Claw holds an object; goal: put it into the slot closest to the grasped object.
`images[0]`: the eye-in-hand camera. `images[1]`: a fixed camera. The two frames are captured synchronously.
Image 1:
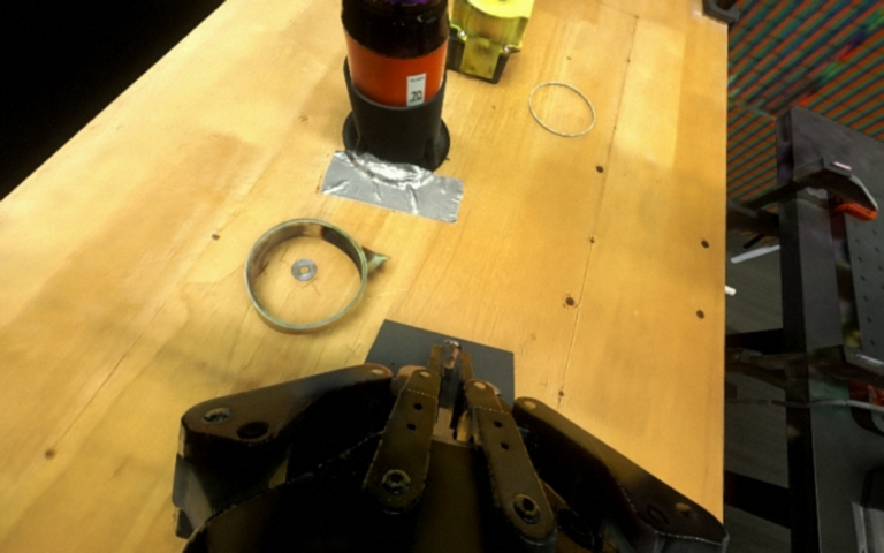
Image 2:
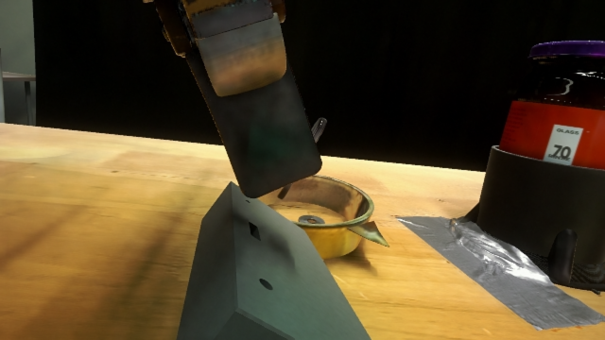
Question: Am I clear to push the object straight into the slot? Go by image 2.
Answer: No. Tilt the object's tail end 7° right and 3° away from the camera, pivoting on its leading end. Roll it 7° counterclockwise, as seen from its tail end. Then push it straight in.
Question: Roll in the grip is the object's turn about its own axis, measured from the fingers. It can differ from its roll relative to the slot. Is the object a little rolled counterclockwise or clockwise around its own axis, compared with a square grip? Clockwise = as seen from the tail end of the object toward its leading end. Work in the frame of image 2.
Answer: Clockwise
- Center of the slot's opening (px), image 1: (441, 377)
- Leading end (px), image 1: (445, 365)
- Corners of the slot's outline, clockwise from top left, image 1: (433, 372), (451, 377), (450, 382), (431, 377)
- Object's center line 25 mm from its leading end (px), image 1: (453, 343)
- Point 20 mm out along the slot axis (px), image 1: (448, 357)
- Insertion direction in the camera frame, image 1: [-0.17, 0.77, 0.62]
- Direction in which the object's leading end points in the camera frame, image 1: [-0.15, 0.68, 0.72]
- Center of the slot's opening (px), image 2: (254, 230)
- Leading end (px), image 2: (278, 197)
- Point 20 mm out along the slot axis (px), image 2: (295, 175)
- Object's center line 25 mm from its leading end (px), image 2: (322, 121)
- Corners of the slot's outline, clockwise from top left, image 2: (248, 220), (257, 226), (261, 241), (251, 235)
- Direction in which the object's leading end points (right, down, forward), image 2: [-0.49, 0.87, 0.07]
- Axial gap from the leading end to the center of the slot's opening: 12.0 mm
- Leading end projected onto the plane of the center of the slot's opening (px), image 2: (253, 230)
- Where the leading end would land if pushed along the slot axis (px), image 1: (442, 377)
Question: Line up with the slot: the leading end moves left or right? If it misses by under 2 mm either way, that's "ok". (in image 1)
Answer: ok
